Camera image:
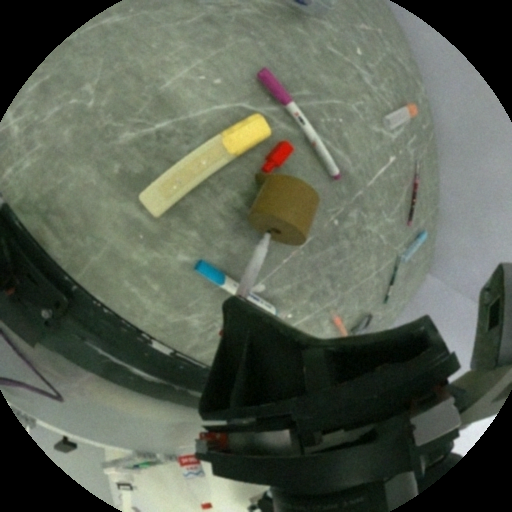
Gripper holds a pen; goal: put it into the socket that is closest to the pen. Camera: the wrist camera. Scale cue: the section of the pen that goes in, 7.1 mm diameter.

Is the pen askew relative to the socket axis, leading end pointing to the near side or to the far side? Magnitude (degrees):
Far side, 3 deg
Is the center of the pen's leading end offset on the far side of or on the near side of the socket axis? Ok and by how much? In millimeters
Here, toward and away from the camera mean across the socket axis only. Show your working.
Leading end at (269, 230), socket at (276, 230)
Gap along the axis ≈ 0.5 mm
Pushed straight in, it lands at (269, 229)
Its miss has a component of 1.7 px to the far side
Scale that way ≈ 0.46 px/mm
Offset = 1.7 / 0.46 = 3.7 mm
Answer: Far side, 3.7 mm
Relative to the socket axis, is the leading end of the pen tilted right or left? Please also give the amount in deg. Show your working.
Leading end at (269, 230)
50 mm back along its center line: (243, 290)
If it were straight, that would be at (243, 289)
The difference has a component of 0.9 px right
At about 1.39 px/mm, that's 0.9 / 1.39 = 0.6 mm
Its back end leans asin(0.6 / 50) = 1° that way, so its leading end points left
Answer: Left, 1 deg
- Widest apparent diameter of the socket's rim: 12 px
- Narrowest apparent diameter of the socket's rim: 4 px
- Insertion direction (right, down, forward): [0.40, -0.89, 0.21]
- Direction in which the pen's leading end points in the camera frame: [0.39, -0.88, 0.27]
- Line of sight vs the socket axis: 69 deg
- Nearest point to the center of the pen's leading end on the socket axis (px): (275, 231)
